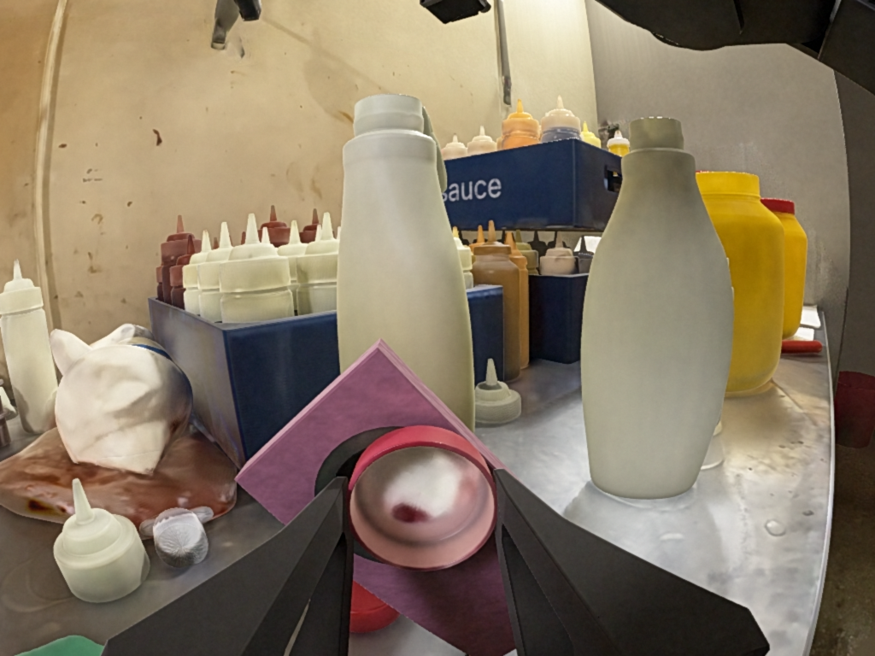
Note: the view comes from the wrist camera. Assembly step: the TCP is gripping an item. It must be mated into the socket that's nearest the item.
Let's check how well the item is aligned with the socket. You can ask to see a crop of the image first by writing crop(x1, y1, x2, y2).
crop(160, 310, 480, 630)
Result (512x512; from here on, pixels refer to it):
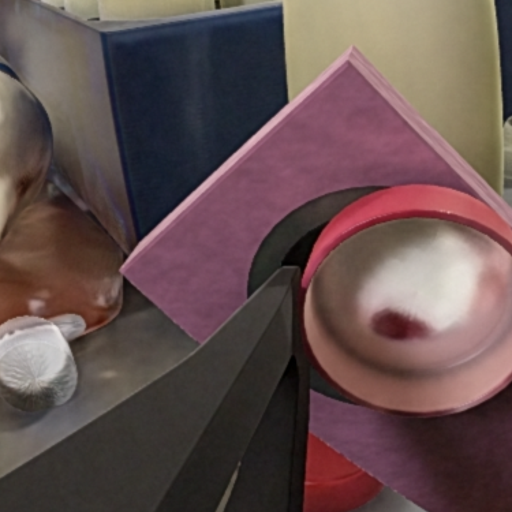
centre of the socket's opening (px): [380, 308]
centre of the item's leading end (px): [418, 282]
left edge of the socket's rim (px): [272, 302]
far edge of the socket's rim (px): [380, 390]
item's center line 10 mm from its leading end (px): [418, 310]
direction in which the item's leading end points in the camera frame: [-0.05, -0.11, 0.99]
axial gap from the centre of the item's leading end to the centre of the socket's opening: 3 mm
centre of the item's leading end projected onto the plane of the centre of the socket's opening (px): [417, 272]
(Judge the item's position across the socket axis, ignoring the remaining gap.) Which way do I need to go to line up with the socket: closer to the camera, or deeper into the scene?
Deeper into the scene.
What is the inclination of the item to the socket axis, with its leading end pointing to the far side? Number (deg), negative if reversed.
4
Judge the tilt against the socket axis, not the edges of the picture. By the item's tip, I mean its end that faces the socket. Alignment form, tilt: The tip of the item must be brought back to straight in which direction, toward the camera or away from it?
The tip must be brought back 4° toward the camera.
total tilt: 4°
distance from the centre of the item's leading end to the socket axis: 10 mm
